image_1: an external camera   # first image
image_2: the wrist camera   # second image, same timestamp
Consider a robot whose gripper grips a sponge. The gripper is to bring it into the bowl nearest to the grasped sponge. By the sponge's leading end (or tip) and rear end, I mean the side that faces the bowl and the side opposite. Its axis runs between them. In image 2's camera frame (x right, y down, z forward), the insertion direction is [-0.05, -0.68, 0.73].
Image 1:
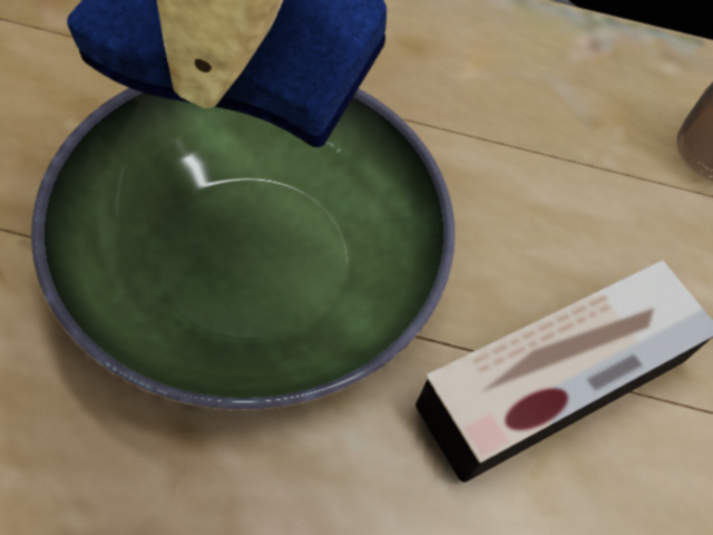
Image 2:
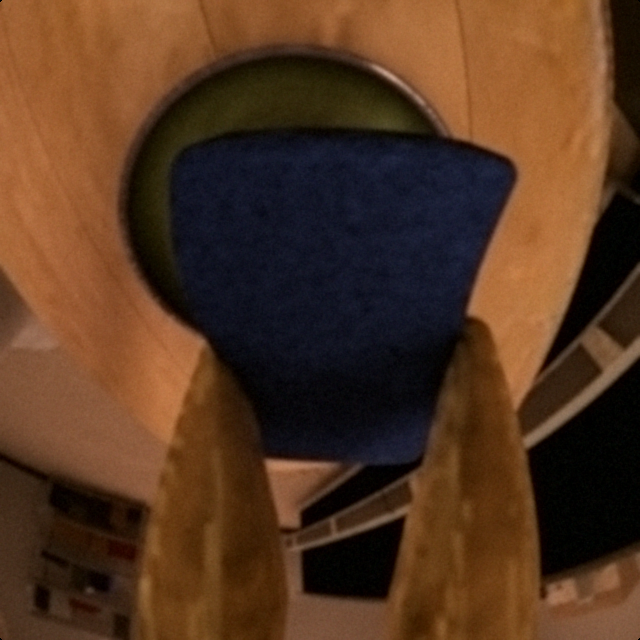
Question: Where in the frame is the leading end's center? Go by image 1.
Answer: [234, 50]

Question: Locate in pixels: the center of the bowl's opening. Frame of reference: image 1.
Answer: [250, 208]

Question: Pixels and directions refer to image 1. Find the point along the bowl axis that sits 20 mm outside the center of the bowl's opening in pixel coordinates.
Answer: [249, 184]

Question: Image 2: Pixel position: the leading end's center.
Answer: [341, 321]

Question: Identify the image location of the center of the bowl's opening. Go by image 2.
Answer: [291, 241]

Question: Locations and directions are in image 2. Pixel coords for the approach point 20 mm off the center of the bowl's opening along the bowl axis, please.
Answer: [290, 260]

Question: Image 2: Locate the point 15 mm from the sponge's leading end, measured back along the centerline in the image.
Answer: [341, 355]

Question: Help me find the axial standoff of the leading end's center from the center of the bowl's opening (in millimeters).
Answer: 82

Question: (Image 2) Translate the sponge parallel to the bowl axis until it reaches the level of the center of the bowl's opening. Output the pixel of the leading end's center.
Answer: [324, 213]

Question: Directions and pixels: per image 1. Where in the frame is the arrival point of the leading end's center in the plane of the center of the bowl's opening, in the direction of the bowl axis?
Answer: [239, 170]

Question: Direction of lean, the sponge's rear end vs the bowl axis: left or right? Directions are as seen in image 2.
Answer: left

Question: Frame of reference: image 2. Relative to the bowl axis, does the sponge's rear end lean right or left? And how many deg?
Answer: 5° left

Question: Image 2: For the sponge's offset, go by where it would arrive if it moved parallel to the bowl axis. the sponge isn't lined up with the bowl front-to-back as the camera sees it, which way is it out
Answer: forward, toward the camera

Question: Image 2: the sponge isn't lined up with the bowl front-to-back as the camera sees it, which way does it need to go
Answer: back, away from the camera

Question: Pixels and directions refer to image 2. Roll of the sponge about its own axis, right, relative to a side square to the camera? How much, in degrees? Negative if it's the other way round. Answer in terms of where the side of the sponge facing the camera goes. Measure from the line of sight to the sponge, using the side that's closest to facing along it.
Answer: -1

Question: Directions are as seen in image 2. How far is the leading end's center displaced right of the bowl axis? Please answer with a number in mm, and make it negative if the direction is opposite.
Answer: 19

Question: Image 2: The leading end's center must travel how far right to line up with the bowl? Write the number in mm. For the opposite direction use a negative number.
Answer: -19

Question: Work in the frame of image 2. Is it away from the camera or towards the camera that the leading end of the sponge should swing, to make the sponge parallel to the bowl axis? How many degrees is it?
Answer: 4° towards

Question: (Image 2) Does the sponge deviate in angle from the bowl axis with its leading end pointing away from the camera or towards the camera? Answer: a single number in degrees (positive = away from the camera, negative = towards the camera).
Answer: 4

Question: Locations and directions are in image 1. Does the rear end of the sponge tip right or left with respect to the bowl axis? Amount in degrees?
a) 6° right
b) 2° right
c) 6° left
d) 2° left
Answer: c

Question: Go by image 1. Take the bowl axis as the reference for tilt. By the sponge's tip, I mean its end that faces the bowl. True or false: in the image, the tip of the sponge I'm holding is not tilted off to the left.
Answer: True
